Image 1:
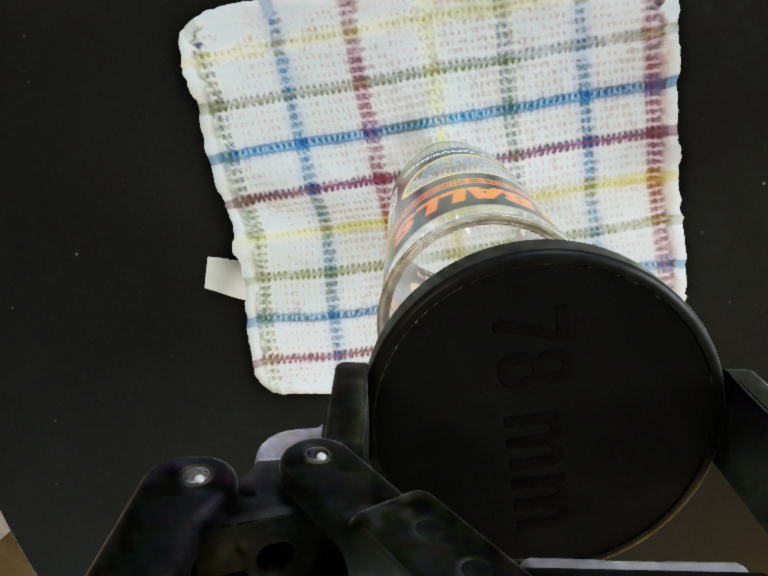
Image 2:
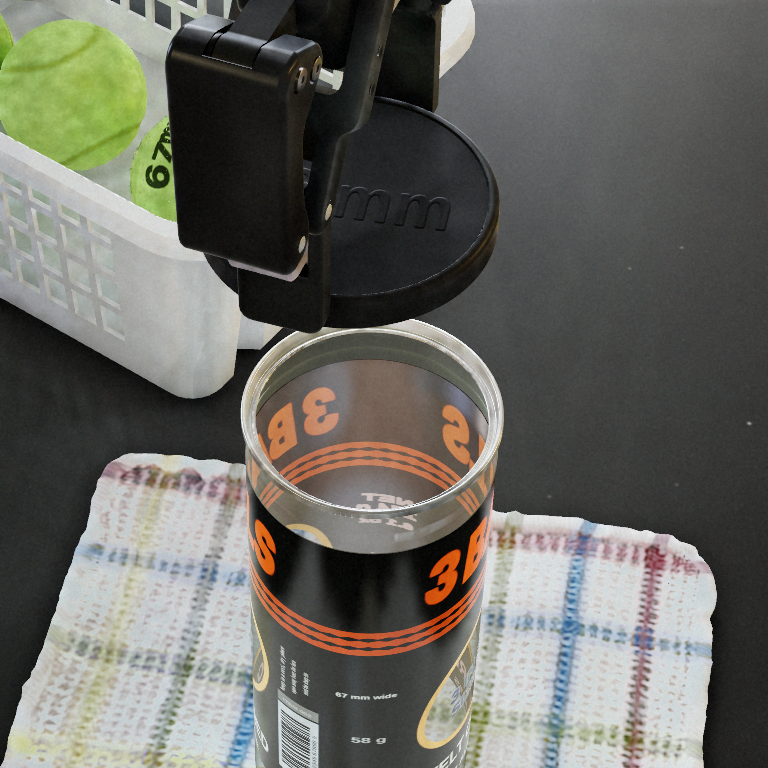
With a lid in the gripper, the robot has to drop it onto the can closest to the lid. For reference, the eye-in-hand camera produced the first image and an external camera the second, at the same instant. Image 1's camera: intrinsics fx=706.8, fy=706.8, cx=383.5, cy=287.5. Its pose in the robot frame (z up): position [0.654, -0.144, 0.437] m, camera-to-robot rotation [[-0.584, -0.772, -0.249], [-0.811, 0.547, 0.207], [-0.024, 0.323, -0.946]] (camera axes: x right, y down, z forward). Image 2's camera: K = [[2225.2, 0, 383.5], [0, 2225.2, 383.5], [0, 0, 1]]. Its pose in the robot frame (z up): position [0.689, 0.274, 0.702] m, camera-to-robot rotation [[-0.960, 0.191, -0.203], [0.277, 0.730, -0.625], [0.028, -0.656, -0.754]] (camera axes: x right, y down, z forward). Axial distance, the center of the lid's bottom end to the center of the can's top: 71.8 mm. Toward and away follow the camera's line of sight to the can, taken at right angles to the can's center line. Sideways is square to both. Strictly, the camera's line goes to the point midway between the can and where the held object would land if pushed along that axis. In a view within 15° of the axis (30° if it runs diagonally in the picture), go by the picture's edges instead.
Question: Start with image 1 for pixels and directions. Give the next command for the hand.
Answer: Move the lid 4.3 mm left and 8.3 mm to the far side. Then push it straight on.
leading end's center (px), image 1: (534, 405)
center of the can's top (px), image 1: (490, 325)
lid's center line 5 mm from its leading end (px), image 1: (538, 416)
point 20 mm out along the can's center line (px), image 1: (498, 350)
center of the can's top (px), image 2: (372, 409)
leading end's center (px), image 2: (347, 218)
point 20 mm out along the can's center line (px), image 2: (374, 362)
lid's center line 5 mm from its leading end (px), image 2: (347, 204)
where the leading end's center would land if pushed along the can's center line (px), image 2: (343, 397)
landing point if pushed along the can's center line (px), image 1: (495, 299)
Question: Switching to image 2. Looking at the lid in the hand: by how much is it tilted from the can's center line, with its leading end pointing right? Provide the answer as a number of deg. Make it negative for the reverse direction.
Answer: 0
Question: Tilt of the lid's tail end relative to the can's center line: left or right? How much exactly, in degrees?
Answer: 0°
